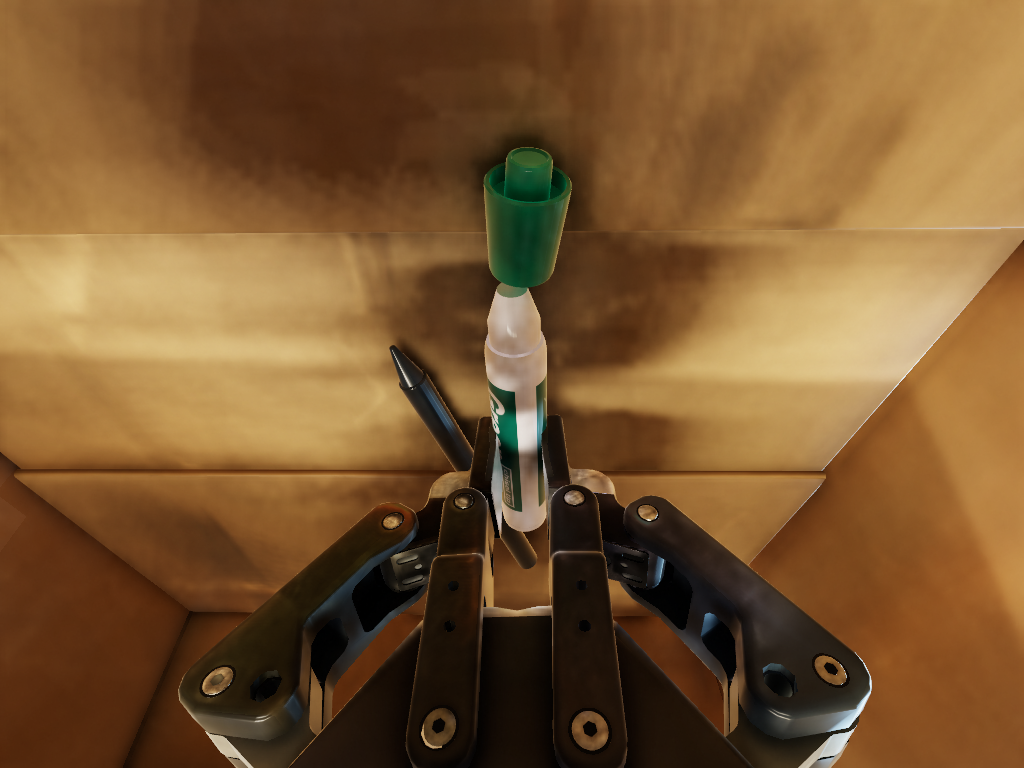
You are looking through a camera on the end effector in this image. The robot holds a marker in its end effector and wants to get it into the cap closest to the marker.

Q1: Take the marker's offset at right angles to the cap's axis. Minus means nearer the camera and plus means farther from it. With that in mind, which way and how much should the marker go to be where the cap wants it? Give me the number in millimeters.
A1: +1.8 mm
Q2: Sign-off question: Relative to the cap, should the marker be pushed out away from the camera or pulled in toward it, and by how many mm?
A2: Out away from the camera, 1.8 mm
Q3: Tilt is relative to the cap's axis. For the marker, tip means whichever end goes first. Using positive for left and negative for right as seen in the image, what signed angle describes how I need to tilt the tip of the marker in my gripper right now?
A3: -6°
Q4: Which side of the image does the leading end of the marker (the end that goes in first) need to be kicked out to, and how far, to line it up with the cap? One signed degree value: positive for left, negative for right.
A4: -6°
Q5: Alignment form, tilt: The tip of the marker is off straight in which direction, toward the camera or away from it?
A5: The tip is off straight by 5° away from the camera.
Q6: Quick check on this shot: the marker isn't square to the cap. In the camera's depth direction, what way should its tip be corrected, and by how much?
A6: Toward the camera, 5°
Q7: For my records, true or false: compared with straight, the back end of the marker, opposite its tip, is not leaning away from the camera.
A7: True
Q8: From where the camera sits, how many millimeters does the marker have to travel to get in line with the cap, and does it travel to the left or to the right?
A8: 2.0 mm, to the right
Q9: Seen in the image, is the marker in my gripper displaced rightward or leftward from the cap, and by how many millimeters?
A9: Leftward, 2.0 mm
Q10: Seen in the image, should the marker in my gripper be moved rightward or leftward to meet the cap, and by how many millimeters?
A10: Rightward, 2.0 mm
